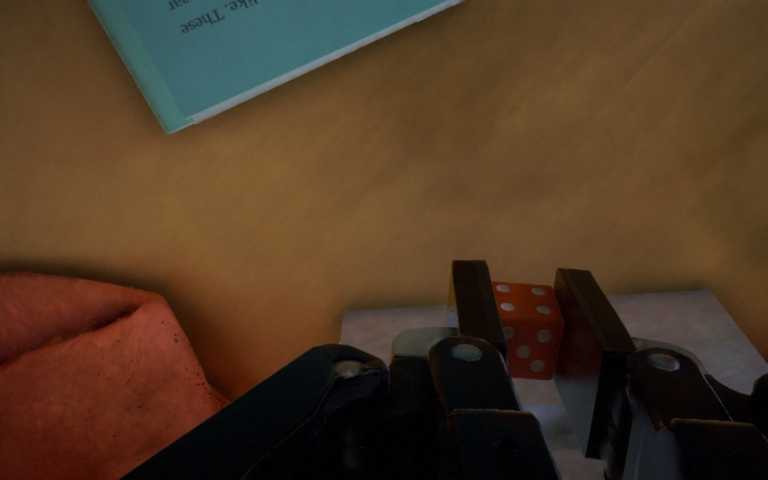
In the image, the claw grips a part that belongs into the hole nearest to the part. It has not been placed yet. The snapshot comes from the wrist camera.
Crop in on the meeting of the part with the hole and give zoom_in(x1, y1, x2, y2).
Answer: zoom_in(360, 180, 660, 480)
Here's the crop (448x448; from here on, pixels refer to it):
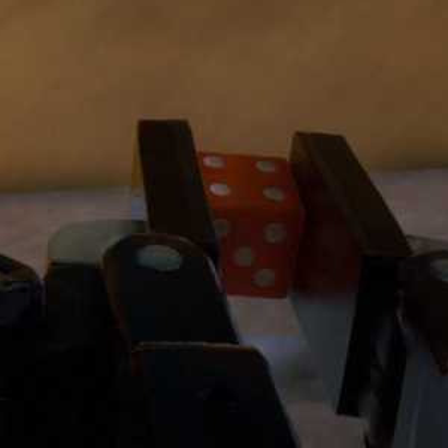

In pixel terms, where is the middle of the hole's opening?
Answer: x=286, y=368

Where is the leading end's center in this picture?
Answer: x=227, y=267

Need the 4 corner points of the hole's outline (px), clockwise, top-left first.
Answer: x=222, y=338, x=330, y=332, x=355, y=401, x=238, y=407

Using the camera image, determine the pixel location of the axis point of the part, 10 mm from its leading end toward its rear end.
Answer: x=238, y=207

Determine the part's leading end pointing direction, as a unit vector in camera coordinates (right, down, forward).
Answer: [-0.08, 0.89, 0.45]

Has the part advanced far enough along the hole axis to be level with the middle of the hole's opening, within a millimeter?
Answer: No

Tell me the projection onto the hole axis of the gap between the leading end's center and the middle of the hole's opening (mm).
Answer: 16.7 mm

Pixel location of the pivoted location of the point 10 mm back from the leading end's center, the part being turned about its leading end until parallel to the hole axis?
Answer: x=227, y=205

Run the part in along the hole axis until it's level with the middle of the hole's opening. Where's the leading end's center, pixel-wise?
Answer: x=228, y=364

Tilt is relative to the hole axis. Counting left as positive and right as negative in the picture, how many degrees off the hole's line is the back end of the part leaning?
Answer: -9.3°

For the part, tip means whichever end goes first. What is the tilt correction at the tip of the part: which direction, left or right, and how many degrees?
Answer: Right, 9.3°

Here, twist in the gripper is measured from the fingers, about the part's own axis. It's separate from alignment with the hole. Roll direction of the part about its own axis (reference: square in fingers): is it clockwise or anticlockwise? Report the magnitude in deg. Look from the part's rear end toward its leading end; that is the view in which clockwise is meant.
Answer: Clockwise, 0.5°

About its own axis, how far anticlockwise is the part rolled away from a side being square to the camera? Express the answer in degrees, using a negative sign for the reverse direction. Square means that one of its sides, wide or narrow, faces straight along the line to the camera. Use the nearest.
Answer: 13.3
